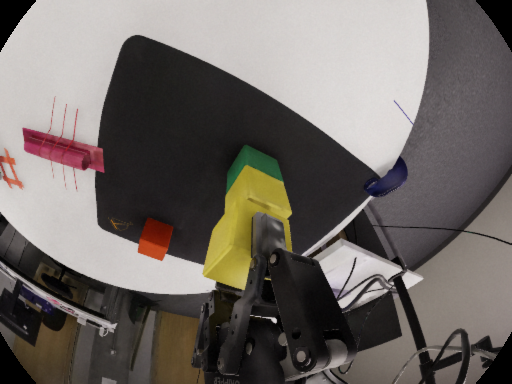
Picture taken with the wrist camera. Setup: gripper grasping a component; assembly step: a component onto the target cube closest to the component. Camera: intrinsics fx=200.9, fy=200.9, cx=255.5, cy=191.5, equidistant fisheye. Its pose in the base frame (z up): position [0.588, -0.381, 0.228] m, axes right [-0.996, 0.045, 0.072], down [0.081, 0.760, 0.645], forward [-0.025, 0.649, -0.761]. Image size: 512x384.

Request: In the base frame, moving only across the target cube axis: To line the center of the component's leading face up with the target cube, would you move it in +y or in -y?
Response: +y
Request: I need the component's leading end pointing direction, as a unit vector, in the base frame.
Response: [-0.10, 0.06, -0.99]
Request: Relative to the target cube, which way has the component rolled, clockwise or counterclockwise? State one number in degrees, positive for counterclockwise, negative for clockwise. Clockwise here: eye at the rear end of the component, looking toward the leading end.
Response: -1.0
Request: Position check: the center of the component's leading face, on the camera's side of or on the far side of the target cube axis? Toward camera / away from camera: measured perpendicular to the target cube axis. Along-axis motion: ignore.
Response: Camera's side
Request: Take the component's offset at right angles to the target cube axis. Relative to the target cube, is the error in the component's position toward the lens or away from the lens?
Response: Toward the lens
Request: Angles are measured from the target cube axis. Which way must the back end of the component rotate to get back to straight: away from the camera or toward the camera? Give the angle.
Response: Away from the camera, 3.6°
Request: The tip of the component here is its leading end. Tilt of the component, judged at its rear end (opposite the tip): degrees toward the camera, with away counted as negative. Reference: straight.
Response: 3.6°
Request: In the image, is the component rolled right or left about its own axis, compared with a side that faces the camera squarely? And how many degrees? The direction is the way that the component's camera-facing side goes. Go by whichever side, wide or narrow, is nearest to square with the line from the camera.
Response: Right, 28.2 deg
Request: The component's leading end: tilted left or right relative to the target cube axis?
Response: Right
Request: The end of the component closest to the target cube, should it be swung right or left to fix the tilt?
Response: It should be swung left.
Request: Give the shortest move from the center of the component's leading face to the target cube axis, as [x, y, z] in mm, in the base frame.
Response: [-7.4, 11.0, 0.0]
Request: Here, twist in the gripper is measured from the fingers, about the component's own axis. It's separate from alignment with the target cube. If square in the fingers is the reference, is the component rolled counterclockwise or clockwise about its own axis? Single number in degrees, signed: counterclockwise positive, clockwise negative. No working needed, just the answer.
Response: -0.5
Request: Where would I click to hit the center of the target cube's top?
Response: (257, 221)
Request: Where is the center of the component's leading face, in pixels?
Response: (249, 224)
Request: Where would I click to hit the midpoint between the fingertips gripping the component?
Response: (247, 234)
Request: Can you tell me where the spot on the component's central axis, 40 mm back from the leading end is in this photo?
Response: (246, 263)
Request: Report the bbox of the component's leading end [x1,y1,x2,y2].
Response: [212, 193, 289, 248]
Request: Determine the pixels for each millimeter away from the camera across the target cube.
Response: 0.7
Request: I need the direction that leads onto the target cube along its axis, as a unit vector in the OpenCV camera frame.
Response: [-0.07, -0.65, 0.76]
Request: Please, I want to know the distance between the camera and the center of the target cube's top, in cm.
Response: 19.1 cm
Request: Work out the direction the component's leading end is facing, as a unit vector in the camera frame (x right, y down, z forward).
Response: [0.03, -0.60, 0.80]
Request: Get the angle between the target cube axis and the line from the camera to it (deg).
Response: 49.0 deg
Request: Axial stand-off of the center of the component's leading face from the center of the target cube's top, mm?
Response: 12 mm
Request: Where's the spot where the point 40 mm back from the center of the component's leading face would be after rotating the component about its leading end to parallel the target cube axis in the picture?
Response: (252, 265)
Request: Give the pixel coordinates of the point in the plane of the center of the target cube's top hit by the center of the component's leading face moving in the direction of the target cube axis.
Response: (249, 214)
